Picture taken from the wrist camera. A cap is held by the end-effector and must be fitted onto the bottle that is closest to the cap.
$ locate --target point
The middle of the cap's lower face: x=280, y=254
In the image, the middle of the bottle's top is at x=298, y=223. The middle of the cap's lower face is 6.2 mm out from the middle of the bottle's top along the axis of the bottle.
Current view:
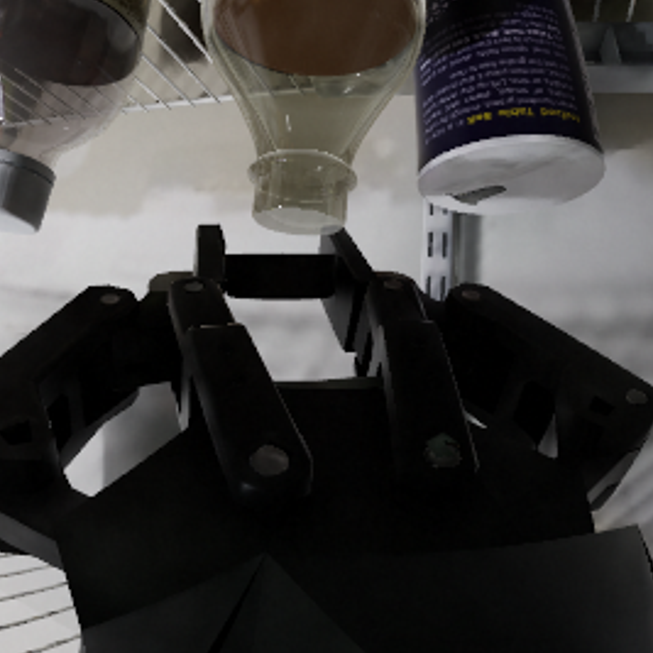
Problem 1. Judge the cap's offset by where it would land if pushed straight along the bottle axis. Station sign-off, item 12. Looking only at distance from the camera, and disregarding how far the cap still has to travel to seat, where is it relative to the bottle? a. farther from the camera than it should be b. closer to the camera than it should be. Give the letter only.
a
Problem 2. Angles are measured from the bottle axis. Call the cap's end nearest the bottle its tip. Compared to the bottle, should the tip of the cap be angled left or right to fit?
Right.
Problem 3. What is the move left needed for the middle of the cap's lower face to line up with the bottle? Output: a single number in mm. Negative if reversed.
-3.7
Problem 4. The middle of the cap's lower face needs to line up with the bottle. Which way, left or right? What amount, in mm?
Right, 3.7 mm
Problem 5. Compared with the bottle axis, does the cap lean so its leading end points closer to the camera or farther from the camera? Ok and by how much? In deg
Closer, 12 degrees
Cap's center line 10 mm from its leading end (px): x=280, y=291
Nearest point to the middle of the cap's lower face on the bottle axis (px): x=295, y=246
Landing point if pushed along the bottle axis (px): x=283, y=232
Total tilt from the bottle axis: 14 degrees
